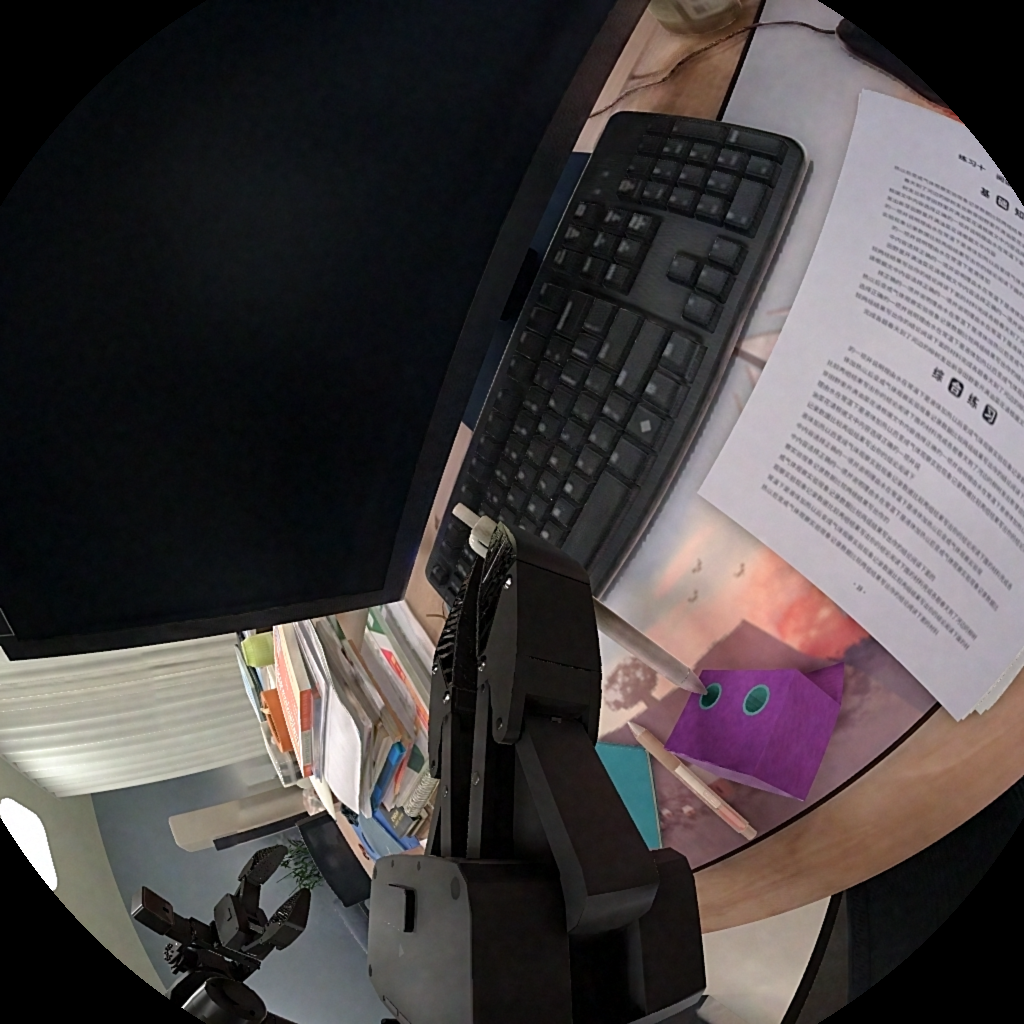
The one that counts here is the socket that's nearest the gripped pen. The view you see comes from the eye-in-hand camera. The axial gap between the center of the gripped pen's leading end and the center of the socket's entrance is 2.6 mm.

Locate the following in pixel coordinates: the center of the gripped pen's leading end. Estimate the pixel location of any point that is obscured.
(706, 693)

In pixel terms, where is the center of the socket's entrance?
(710, 696)

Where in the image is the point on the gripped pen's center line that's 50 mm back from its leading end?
(630, 638)

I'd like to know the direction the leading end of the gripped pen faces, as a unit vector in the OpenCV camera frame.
[0.80, 0.60, -0.07]

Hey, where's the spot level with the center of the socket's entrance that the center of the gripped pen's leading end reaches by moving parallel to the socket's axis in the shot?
(710, 695)

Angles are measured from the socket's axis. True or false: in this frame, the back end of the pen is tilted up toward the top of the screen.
True

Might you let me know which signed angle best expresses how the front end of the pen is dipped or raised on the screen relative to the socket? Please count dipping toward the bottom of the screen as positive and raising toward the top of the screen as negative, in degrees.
+1.8°

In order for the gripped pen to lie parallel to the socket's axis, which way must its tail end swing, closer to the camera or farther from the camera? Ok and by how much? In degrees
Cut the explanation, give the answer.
Closer, 3.5°

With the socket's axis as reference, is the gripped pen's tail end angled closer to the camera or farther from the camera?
Farther
